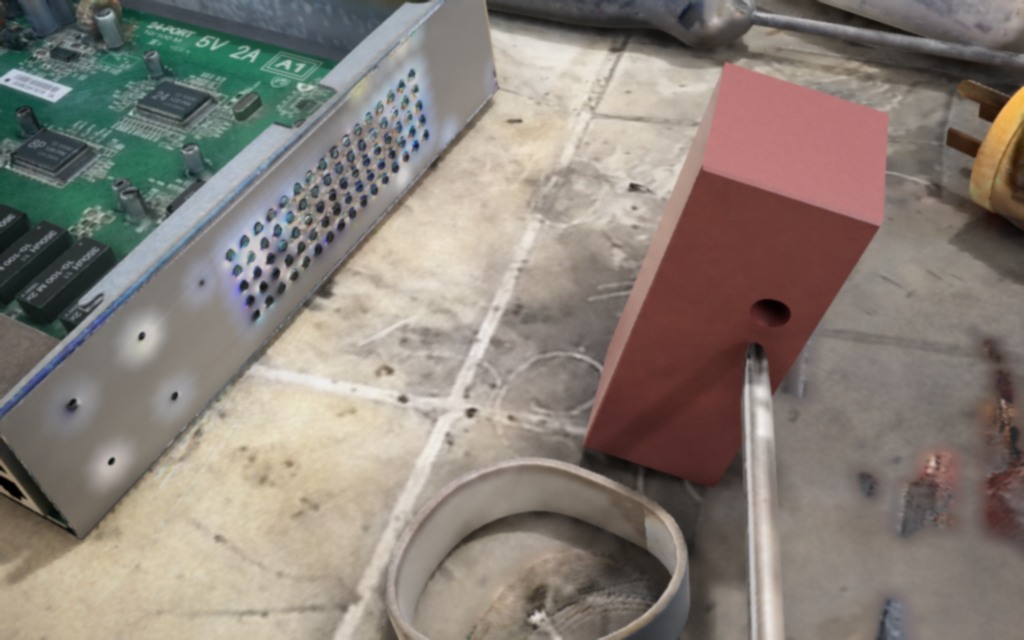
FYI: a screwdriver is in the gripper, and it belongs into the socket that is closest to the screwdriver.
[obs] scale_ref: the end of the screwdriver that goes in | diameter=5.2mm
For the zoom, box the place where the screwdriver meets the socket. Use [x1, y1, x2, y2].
[620, 240, 890, 510]
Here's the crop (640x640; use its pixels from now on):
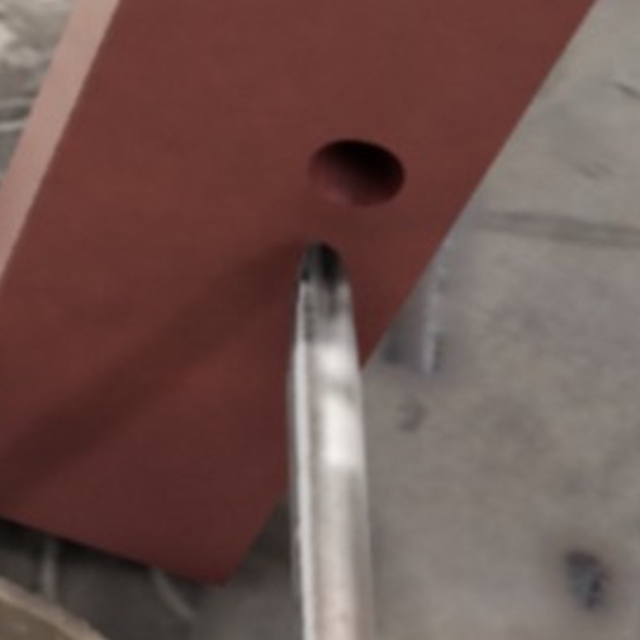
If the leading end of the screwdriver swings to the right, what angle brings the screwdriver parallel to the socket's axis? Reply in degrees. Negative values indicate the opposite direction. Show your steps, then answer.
Leading end at (318, 244)
30 mm back along its center line: (330, 585)
If it were straight, that would be at (268, 569)
The difference has a component of 63.4 px to the right
At about 15.08 px/mm, that's 63.4 / 15.08 = 4.2 mm
Its rear end leans asin(4.2 / 30) = 8° that way, so its leading end points to the left
Answer: 8
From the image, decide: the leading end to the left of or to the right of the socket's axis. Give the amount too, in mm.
2.0 mm left
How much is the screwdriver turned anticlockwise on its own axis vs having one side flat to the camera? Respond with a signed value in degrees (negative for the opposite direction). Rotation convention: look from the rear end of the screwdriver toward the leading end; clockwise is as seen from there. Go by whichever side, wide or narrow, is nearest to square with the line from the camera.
-15
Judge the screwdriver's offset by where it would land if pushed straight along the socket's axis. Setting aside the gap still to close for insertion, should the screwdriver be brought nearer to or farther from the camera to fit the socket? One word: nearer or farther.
nearer
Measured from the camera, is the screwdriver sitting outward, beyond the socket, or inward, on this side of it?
Outward
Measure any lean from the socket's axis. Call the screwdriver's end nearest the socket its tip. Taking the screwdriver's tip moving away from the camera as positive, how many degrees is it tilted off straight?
-2°
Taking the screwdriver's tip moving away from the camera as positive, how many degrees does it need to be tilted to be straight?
2°
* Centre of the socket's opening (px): (355, 173)
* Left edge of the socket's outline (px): (306, 166)
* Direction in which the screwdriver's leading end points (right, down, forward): [0.11, -0.76, 0.64]
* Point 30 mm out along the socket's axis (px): (309, 499)
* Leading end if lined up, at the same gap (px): (354, 184)
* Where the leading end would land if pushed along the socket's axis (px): (319, 233)
